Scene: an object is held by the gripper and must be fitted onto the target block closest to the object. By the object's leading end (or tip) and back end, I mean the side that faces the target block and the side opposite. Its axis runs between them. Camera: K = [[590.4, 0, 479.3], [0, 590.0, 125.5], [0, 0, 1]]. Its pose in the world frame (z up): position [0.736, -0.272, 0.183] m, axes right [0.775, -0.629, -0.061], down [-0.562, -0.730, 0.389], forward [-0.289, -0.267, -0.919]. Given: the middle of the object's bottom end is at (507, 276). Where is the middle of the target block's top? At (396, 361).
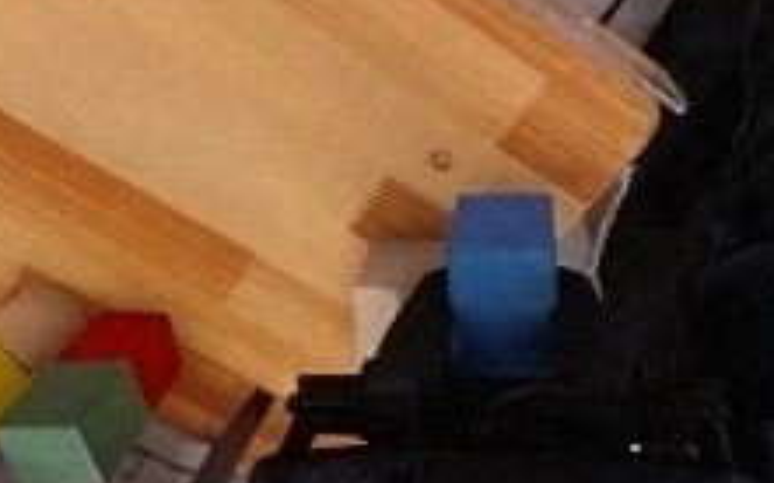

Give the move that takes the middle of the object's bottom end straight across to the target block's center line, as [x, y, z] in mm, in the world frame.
[-53.1, -5.8, 0.0]

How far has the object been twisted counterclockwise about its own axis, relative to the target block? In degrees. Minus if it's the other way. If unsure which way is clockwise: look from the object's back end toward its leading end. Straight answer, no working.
6

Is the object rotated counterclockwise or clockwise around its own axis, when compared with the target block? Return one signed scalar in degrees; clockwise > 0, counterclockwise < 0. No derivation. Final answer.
-6

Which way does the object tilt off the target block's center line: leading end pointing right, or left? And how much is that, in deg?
right, 1°

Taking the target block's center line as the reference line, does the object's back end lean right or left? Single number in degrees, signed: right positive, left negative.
-1

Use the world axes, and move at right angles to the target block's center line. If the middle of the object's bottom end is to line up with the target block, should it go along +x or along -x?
-x

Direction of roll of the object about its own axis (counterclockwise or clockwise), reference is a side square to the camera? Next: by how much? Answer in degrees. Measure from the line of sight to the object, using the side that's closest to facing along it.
counterclockwise, 4°

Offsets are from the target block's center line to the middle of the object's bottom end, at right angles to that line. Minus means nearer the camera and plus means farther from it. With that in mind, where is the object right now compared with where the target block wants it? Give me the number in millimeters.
-43 mm

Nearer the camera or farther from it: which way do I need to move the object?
Farther from it.

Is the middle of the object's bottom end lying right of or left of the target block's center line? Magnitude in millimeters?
right, 32 mm

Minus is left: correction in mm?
-32 mm
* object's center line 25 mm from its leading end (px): (505, 332)
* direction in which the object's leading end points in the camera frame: [0.07, -0.38, 0.92]
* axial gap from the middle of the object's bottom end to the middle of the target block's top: 1 mm
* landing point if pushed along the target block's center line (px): (507, 275)
